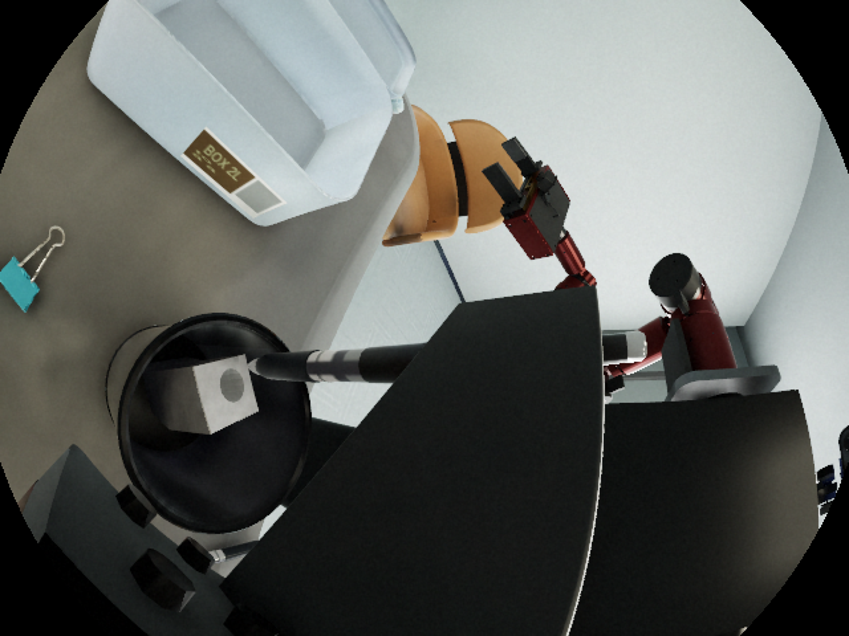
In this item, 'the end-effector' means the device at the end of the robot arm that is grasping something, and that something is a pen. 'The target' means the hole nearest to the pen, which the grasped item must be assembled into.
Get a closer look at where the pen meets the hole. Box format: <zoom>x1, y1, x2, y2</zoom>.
<zoom>180, 280, 320, 420</zoom>
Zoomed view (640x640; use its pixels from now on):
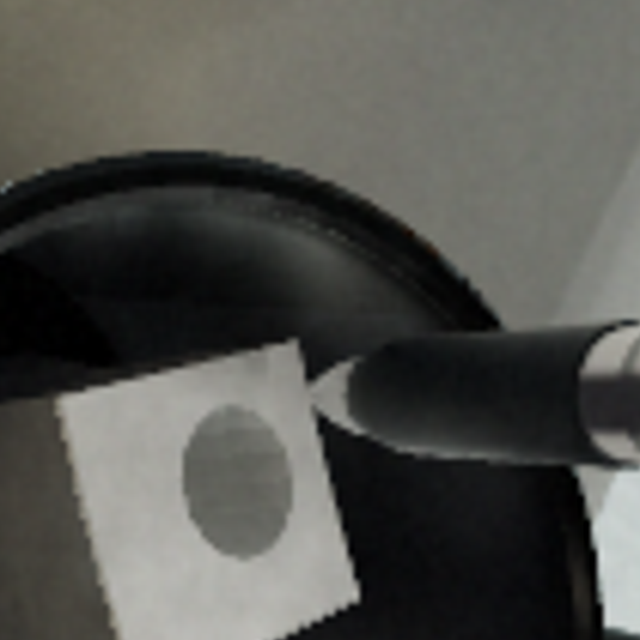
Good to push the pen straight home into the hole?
No. Swing the pen's tail end 4.0° up in the image and 19.6° away from the camera, pivoting on its leading end. Shift the pen 8 mm down in the image and 4 mm towards the camera. Then slide it straight in.
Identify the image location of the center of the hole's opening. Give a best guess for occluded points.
[239, 482]
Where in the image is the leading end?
[319, 394]
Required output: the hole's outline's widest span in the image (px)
154 px
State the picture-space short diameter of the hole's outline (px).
108 px
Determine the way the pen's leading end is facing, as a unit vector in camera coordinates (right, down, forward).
[-0.85, 0.12, 0.52]
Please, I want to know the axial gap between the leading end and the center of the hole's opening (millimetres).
10 mm
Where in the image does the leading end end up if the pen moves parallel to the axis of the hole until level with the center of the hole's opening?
[253, 403]
